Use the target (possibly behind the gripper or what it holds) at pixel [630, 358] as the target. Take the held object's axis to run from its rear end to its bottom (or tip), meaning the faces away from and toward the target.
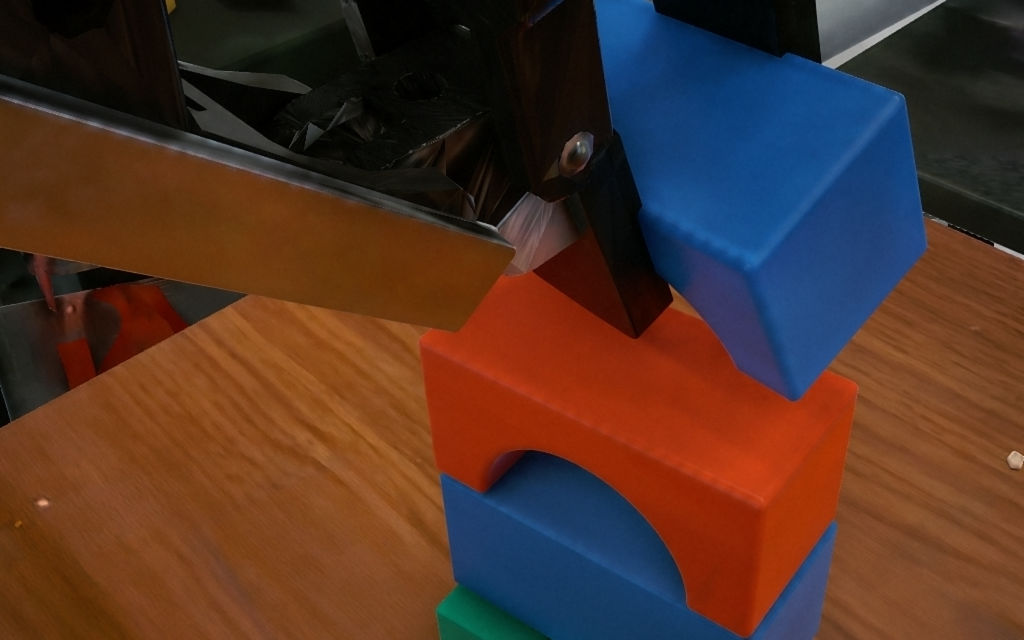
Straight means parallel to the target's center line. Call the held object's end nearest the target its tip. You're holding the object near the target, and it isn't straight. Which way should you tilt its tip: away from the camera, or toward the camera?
toward

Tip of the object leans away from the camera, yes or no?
Yes

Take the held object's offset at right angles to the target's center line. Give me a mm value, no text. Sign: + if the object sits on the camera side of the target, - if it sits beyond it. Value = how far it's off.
-9

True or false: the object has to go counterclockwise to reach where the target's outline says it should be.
True.

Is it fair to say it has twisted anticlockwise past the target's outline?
No

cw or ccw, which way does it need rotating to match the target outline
ccw

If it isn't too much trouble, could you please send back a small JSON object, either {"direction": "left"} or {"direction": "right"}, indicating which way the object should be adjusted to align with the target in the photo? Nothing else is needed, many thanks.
{"direction": "left"}

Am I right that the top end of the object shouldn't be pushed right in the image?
No
